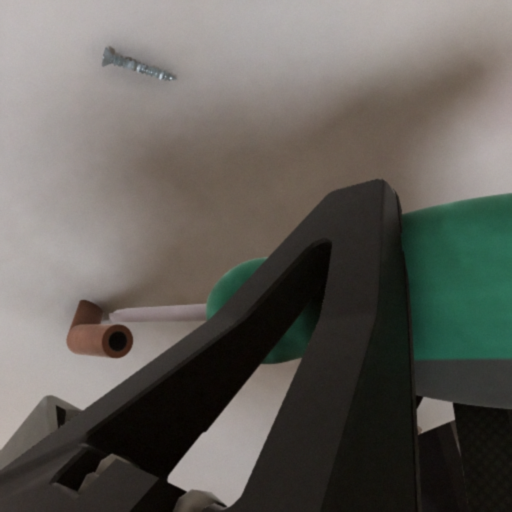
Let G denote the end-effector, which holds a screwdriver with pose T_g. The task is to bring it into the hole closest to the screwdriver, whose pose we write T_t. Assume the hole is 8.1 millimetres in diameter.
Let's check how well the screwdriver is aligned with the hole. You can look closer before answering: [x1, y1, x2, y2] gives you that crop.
[0, 250, 150, 400]
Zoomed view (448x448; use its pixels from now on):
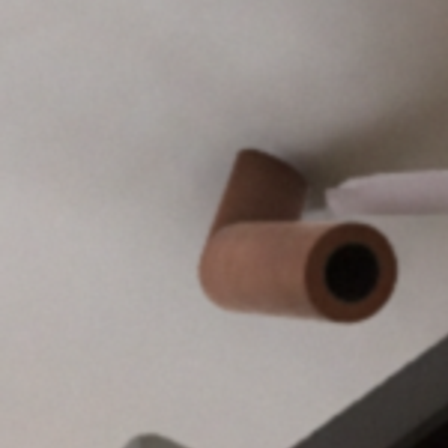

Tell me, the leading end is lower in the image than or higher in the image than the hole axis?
higher

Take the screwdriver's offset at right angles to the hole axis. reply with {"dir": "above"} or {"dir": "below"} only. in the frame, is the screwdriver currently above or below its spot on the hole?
{"dir": "above"}

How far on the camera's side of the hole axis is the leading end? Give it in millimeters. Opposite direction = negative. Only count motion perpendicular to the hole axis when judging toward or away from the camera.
12.4
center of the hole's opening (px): (352, 272)
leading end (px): (328, 196)
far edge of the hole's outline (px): (378, 272)
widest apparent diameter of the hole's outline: 59 px
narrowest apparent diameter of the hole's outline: 52 px
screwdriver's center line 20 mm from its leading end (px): (401, 193)
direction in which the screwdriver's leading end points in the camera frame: [-0.64, 0.11, 0.76]
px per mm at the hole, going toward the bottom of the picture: 7.2
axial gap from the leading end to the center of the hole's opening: 18.5 mm
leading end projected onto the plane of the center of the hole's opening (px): (270, 199)
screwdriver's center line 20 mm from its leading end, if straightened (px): (401, 194)
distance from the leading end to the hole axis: 16.0 mm
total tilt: 0.2 degrees
